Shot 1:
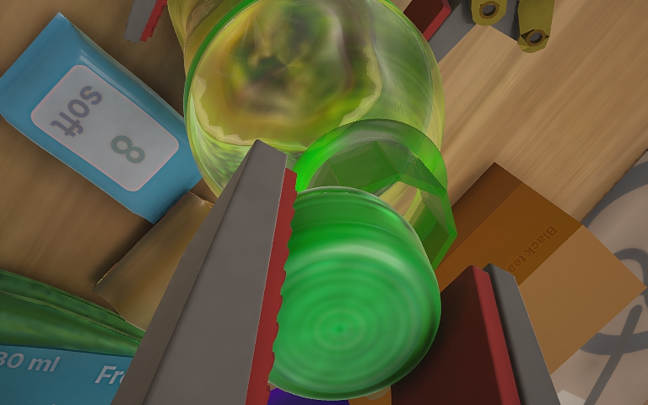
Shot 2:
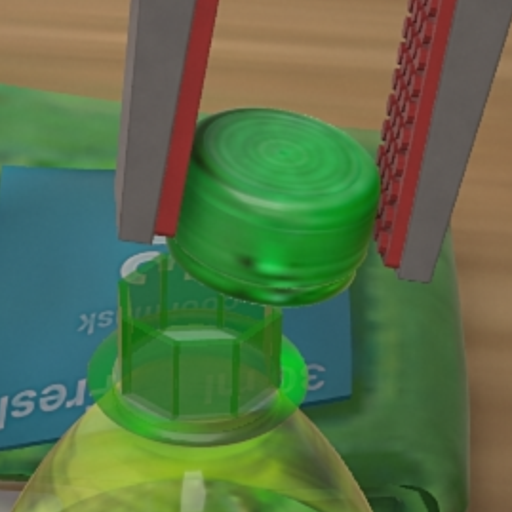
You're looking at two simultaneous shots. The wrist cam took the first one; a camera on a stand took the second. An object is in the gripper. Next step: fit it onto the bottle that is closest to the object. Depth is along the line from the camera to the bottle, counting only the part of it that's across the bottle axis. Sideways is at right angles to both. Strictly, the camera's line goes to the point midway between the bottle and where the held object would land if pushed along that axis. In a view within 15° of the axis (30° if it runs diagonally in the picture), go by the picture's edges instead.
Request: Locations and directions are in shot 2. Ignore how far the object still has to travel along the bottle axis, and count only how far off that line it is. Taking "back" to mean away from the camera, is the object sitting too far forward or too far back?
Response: too far back

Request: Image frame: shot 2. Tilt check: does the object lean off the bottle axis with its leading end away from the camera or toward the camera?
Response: Toward

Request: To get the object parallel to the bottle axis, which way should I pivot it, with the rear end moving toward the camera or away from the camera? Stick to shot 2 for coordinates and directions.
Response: Toward

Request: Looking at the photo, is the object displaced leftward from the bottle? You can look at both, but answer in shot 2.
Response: No

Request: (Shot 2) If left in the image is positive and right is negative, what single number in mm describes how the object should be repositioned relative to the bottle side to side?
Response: +8.5 mm

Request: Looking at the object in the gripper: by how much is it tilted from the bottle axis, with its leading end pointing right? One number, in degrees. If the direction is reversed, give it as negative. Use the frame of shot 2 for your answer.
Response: -8.7
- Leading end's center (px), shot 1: (329, 263)
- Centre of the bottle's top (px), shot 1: (390, 238)
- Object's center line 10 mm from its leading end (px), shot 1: (335, 299)
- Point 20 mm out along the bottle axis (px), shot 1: (434, 312)
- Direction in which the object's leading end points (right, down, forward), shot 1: [-0.07, -0.44, 0.89]
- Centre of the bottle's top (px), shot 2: (199, 297)
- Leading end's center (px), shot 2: (260, 253)
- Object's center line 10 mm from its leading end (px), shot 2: (273, 195)
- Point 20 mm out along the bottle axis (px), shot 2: (203, 181)
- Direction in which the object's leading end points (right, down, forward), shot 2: [-0.20, 0.82, 0.53]
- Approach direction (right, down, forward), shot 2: [-0.05, 0.81, 0.58]
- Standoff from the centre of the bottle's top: 3.0 mm
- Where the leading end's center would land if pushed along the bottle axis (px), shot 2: (260, 269)
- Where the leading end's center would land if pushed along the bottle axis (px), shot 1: (325, 253)
